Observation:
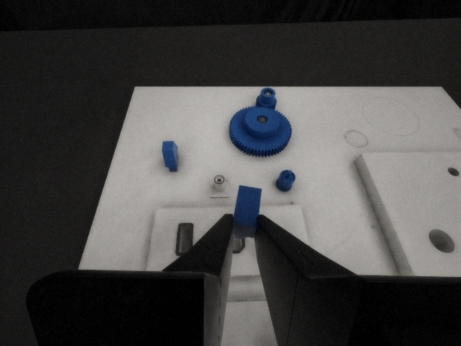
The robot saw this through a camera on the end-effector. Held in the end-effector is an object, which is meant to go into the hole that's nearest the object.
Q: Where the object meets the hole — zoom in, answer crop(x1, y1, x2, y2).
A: crop(180, 180, 280, 280)
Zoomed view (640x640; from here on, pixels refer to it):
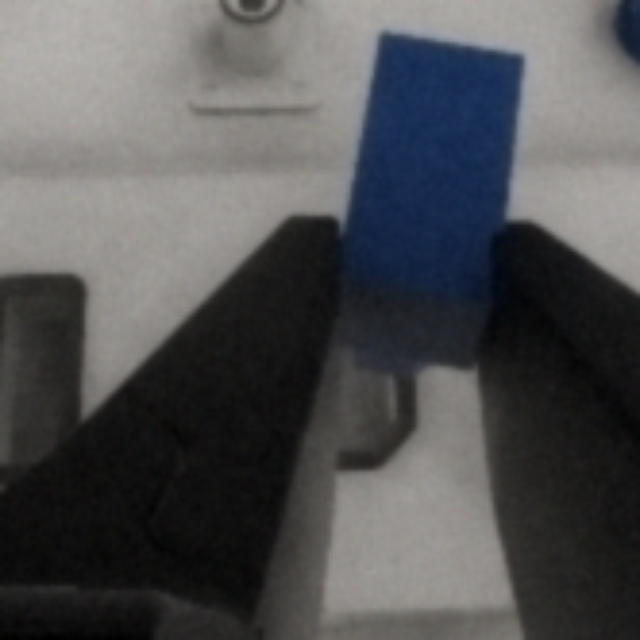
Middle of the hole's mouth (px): x=351, y=365
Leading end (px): x=411, y=282
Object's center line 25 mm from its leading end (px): x=433, y=173
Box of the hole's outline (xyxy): [307, 287, 397, 450]
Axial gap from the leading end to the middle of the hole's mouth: 0.0338 m
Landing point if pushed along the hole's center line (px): x=388, y=376
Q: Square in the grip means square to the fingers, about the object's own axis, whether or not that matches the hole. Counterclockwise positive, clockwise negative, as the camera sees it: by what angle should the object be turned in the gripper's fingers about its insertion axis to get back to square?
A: 10°
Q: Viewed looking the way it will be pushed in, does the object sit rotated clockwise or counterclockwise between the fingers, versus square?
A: clockwise
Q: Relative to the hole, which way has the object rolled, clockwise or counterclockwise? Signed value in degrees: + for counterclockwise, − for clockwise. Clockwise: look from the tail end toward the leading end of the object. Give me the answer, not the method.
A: -14
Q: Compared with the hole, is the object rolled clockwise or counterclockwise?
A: Clockwise
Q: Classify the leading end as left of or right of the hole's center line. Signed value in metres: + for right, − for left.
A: 0.0044
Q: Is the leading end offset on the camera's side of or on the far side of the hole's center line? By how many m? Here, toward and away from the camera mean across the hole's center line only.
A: Camera's side, 0.0003 m
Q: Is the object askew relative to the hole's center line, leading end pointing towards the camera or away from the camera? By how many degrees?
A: Towards, 1°
